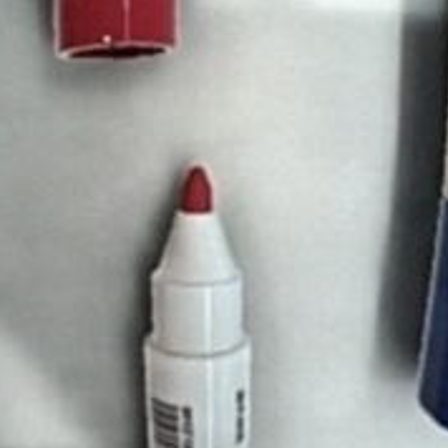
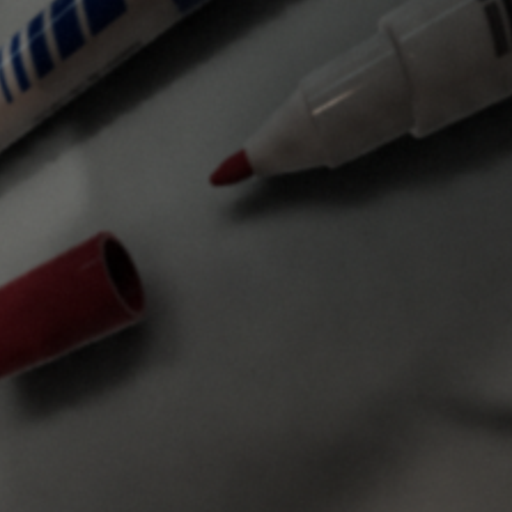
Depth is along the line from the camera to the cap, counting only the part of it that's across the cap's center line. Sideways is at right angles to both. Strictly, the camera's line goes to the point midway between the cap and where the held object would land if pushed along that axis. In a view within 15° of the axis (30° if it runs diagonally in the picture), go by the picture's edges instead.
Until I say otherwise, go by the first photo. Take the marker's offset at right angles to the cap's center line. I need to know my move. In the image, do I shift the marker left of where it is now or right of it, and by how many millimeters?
Left of it, 9.9 mm
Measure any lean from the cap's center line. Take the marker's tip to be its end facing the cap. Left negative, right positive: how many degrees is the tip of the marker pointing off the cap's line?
2°
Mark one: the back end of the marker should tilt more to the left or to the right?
right
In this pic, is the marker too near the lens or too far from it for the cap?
Too far
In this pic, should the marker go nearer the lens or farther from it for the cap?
Nearer
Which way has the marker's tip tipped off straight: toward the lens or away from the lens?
Away from the lens, by 2°.
